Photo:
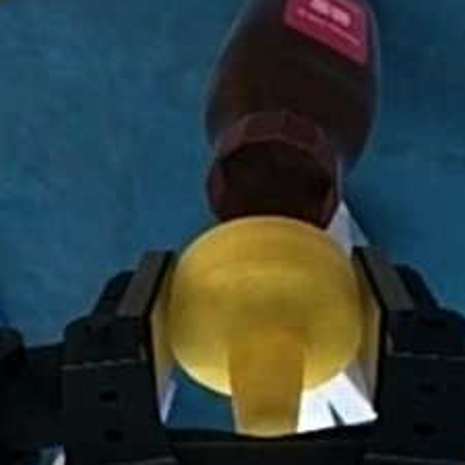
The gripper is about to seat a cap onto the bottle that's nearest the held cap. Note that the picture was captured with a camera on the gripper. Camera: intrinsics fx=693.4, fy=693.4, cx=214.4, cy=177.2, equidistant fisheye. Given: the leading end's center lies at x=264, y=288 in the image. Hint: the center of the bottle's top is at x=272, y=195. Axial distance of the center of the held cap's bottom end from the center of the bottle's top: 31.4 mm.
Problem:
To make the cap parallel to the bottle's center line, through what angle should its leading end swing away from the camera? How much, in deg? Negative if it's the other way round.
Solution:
0
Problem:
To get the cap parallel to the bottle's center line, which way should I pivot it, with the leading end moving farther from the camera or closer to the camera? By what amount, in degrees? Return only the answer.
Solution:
0°
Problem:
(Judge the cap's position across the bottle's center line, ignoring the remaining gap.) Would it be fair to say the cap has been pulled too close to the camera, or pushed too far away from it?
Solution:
pushed
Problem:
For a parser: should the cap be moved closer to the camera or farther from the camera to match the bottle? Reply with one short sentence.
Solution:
It should be moved closer to the camera.
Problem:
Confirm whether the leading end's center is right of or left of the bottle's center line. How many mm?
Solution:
2.7 mm right
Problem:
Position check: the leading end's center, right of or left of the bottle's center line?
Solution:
Right
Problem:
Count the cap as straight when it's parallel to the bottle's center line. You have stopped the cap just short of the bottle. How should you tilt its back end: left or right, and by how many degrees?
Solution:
Left, 8°
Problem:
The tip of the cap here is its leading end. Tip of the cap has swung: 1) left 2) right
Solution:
1
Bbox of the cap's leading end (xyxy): [173, 215, 355, 350]
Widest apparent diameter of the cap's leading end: 182 px
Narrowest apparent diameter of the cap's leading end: 134 px
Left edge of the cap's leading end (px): x=173, y=278
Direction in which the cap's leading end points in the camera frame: [0.04, -0.55, 0.84]
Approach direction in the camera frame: [0.18, -0.52, 0.83]
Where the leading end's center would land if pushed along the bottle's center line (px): x=279, y=210
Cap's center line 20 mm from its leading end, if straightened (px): x=251, y=352
